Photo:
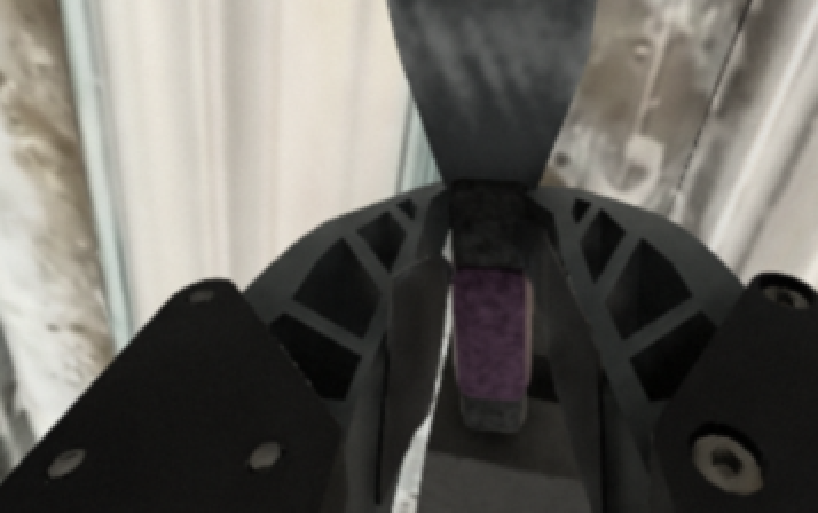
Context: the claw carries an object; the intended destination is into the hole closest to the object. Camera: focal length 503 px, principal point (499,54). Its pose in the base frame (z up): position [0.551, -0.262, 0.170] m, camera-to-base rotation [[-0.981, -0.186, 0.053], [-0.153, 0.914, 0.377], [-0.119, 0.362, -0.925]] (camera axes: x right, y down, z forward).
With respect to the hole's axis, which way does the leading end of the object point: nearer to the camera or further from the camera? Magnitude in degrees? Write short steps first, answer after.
Leading end at (494,415)
50 mm back along its center line: (492,285)
If it were straight, that would be at (524,285)
The difference has a component of 9.1 px nearer to the camera
At about 3.18 px/mm, that's 9.1 / 3.18 = 2.9 mm
Its rear end leans asin(2.9 / 50) = 3° that way, so its leading end points further from the camera
Final answer: further, 3 degrees
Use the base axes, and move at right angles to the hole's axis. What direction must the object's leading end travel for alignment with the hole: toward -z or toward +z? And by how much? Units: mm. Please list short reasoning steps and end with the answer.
Move to the right ≈ 12.8 mm, along [-0.99, 0.00, 0.17]
Move further from the camera ≈ 19.5 mm, along [-0.17, 0.00, -0.99]
z: 12.8 × 0.17 + 19.5 × -0.99 = -17.1 mm
Final answer: -z, 17.1 mm
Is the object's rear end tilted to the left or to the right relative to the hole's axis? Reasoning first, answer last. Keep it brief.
Leading end at (494,415)
50 mm back along its center line: (492,285)
If it were straight, that would be at (524,285)
The difference has a component of 30.5 px to the left
At about 4.09 px/mm, that's 30.5 / 4.09 = 7.5 mm
Its rear end leans asin(7.5 / 50) = 9° that way, so its leading end points to the right
Final answer: left
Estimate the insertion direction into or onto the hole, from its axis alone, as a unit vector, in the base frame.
[0.00, 1.00, 0.00]
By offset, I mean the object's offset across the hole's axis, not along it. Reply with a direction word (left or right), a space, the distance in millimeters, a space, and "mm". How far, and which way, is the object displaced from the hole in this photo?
left 12.8 mm
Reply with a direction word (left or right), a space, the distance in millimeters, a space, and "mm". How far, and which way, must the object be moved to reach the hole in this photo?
right 12.8 mm
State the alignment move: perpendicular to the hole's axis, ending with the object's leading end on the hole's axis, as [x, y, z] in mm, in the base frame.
[-16.0, 0.0, -17.1]
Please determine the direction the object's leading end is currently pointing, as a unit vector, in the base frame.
[-0.16, 0.99, -0.03]
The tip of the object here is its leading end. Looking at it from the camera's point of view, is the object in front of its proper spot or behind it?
front
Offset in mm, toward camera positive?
19.5 mm
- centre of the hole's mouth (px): (549,378)
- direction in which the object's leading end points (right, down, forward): [0.01, 0.92, 0.39]
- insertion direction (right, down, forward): [-0.15, 0.91, 0.38]
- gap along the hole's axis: 3.3 mm
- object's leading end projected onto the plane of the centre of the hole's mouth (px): (492,422)
